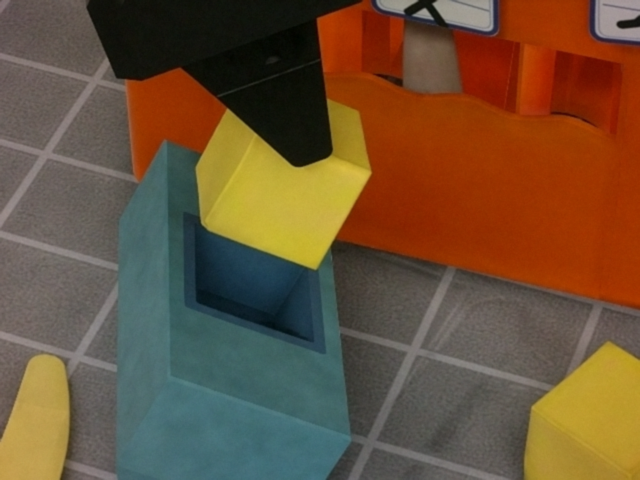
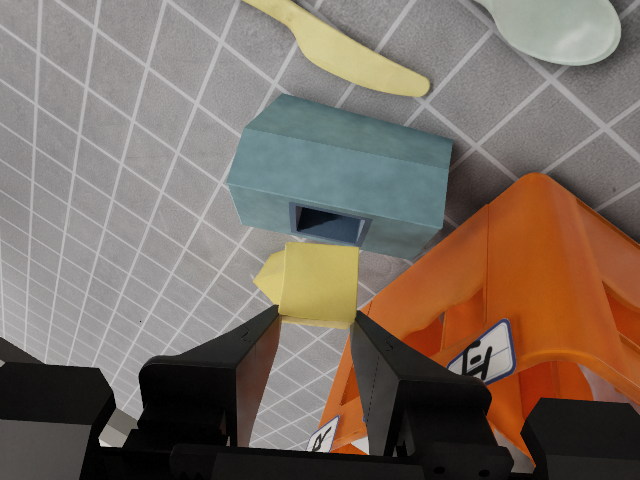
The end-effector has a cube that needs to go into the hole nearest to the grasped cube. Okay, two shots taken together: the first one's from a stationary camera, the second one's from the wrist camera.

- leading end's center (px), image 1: (254, 219)
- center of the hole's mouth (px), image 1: (253, 282)
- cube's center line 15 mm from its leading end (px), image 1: (278, 174)
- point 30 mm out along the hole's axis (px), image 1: (301, 203)
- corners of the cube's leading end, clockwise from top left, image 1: (193, 168), (304, 210), (317, 272), (200, 229)
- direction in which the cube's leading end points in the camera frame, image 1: [-0.44, 0.81, 0.40]
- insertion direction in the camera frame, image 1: [-0.45, 0.72, 0.52]
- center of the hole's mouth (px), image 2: (328, 226)
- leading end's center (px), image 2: (320, 254)
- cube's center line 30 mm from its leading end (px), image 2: (316, 314)
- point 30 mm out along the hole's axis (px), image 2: (316, 278)
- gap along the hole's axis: 20.2 mm
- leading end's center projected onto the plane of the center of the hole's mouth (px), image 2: (328, 219)
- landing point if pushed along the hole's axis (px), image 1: (222, 272)
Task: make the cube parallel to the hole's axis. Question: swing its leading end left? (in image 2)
no
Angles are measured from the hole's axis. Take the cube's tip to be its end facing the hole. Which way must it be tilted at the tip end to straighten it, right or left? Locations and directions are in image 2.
right
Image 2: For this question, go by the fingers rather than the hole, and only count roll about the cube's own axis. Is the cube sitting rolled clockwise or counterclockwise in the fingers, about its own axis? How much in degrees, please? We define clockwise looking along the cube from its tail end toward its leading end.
clockwise, 2 deg
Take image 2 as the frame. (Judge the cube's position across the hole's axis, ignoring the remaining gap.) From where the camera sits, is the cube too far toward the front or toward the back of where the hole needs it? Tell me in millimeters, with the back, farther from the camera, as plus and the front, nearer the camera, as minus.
-9.5 mm
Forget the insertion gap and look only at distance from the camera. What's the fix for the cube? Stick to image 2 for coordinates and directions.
Move it away from the camera.
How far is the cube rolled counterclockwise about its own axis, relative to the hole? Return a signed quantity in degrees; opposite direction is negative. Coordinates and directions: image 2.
-2
